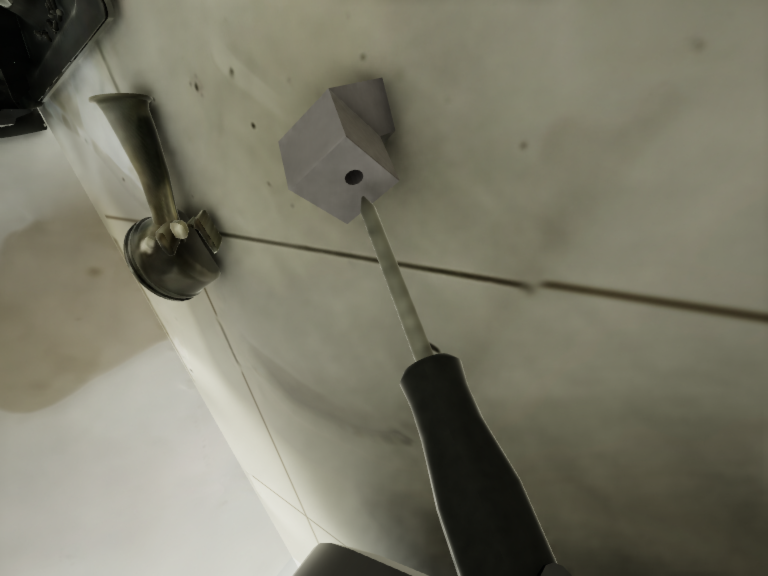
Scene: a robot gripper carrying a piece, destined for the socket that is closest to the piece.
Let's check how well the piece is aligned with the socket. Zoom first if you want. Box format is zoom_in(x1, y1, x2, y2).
zoom_in(290, 140, 420, 270)
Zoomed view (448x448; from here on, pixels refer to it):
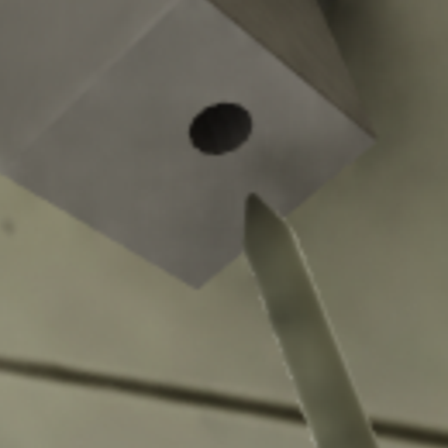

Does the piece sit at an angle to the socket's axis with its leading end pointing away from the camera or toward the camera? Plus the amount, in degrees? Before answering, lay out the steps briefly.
If it were straight, the piece would be seen about 45° from end-on
It's seen about 46° from end-on
Its back end leans 46 - 45 = 1° away from the camera, so its leading end points toward the camera
Answer: 1 deg toward

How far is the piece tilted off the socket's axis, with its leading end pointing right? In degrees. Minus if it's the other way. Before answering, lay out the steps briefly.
Leading end at (252, 197)
20 mm back along its center line: (311, 353)
If it were straight, that would be at (307, 353)
The difference has a component of 3.6 px right
At about 11.36 px/mm, that's 3.6 / 11.36 = 0.3 mm
Its back end leans asin(0.3 / 20) = 1° that way, so its leading end points left
Answer: -1

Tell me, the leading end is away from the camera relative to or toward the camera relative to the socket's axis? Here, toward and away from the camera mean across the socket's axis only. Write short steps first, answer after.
Leading end at (252, 197), socket at (220, 129)
Gap along the axis ≈ 6.7 mm
Pushed straight in, it lands at (235, 151)
Its miss has a component of 25.5 px away from the camera
Scale that way ≈ 7.85 px/mm
Offset = 25.5 / 7.85 = 3.2 mm
Answer: away

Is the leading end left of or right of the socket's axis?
right

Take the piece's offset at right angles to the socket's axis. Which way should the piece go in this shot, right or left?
It should go left.

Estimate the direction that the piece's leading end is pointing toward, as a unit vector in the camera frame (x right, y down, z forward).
[-0.29, -0.81, 0.52]

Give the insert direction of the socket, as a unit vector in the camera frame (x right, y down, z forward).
[-0.27, -0.81, 0.52]

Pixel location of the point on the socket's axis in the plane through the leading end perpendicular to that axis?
(237, 176)
